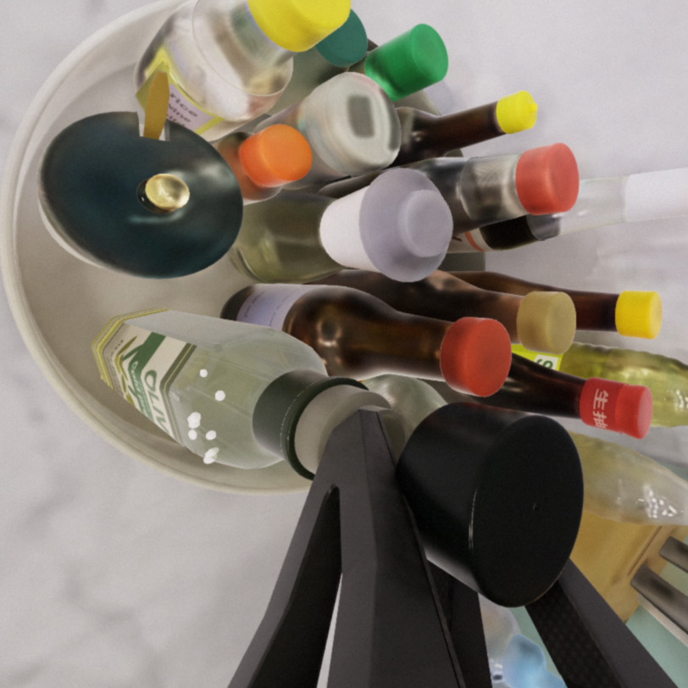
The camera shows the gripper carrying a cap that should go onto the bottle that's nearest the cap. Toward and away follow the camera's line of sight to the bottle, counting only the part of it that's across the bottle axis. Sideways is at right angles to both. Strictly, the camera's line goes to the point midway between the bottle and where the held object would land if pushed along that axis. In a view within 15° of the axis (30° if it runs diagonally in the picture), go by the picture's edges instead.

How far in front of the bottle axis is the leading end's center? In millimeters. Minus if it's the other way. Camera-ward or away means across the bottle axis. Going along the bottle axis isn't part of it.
1.8
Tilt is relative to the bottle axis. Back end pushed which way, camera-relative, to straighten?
Away from the camera.
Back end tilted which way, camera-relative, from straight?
Toward the camera.
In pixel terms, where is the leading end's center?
[454, 475]
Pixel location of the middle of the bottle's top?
[381, 447]
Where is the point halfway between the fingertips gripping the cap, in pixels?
[413, 429]
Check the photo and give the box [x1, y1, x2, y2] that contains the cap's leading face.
[391, 401, 504, 557]
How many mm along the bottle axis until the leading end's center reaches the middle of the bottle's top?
26.2 mm
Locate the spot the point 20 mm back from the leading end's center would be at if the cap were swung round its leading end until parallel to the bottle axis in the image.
[536, 510]
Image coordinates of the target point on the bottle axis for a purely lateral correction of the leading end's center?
[457, 480]
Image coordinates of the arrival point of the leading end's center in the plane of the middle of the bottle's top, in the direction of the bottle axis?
[377, 443]
